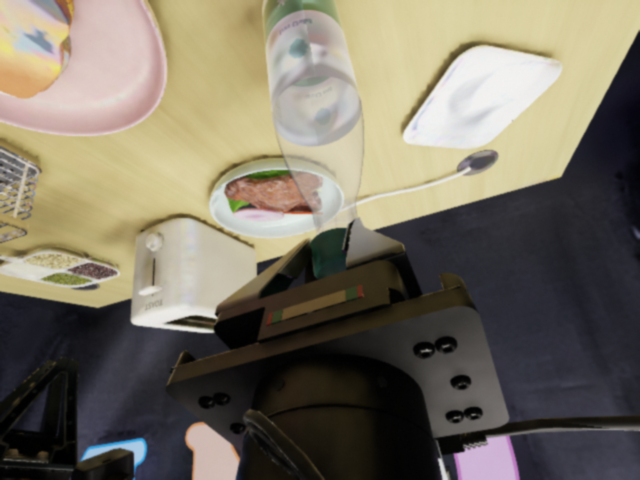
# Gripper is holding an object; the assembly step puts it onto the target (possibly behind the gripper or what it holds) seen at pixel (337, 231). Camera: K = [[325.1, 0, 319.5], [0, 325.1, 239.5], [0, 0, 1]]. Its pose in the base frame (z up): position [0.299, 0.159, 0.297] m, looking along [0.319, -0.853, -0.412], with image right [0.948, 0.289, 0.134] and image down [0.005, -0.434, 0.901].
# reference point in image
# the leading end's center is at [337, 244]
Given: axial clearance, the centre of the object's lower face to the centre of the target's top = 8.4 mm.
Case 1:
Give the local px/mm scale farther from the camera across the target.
0.7
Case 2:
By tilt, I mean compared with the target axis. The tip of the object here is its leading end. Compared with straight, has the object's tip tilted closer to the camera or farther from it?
Farther from the camera.
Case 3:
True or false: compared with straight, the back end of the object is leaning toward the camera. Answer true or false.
true
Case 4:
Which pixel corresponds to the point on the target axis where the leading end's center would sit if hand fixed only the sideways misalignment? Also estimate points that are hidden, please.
[340, 244]
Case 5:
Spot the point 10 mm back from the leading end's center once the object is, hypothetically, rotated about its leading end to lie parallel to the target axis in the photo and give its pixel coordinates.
[340, 261]
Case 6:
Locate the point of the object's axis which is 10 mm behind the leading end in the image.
[339, 259]
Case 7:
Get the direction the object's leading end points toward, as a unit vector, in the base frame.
[0.08, -0.17, -0.98]
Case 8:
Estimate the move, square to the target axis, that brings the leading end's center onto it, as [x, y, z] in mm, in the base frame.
[1.5, 0.7, 0.0]
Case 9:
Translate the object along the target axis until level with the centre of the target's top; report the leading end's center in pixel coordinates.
[335, 231]
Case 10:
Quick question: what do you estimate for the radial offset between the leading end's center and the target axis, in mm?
1.6
